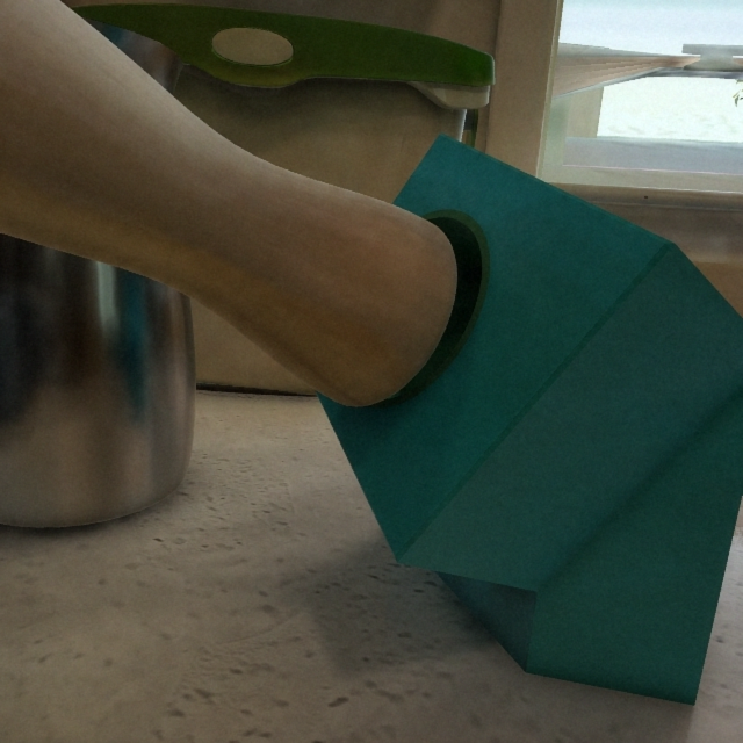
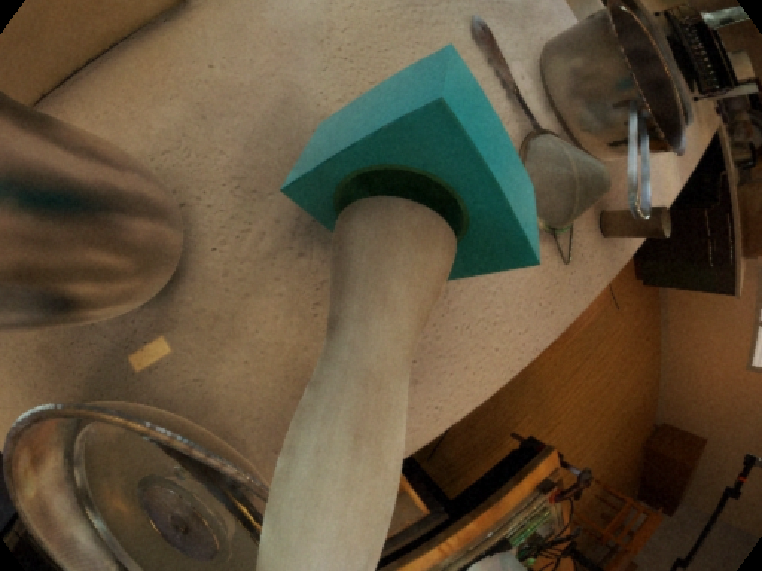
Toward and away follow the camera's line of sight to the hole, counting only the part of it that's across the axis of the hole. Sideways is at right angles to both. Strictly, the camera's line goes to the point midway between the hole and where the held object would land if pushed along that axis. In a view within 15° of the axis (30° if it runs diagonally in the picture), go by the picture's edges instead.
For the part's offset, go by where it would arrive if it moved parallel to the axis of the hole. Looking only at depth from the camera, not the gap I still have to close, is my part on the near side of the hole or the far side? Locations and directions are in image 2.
It's on the far side.

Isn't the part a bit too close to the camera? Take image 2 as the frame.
No
